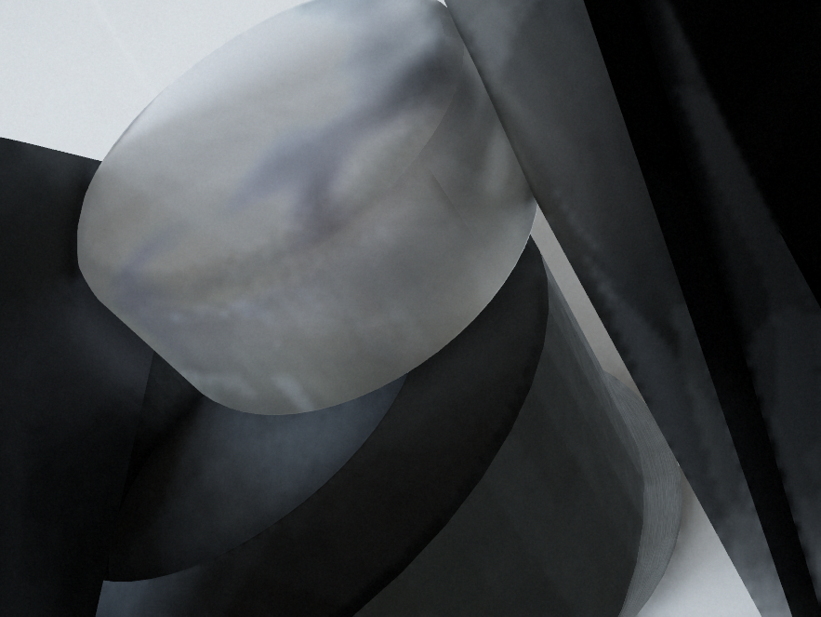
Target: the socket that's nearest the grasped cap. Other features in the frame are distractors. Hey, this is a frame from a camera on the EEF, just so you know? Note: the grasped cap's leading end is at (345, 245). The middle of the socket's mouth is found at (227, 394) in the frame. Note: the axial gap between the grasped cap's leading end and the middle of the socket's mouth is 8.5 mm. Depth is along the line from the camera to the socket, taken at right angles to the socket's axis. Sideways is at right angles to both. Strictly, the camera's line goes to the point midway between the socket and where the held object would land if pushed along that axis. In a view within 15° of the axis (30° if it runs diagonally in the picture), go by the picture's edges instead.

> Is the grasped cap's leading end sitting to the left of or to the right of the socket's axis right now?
right
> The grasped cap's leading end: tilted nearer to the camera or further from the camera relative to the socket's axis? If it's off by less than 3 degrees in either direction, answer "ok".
further
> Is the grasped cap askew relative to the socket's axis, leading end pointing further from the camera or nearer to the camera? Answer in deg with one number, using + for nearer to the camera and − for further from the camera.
-9.7
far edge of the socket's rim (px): (188, 314)
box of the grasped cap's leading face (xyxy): [177, 107, 541, 416]
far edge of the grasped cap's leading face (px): (272, 173)
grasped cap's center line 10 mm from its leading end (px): (295, 177)
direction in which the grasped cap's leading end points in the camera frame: [0.48, 0.64, 0.60]
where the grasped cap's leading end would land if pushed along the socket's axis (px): (384, 305)
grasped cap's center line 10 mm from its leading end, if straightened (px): (294, 168)
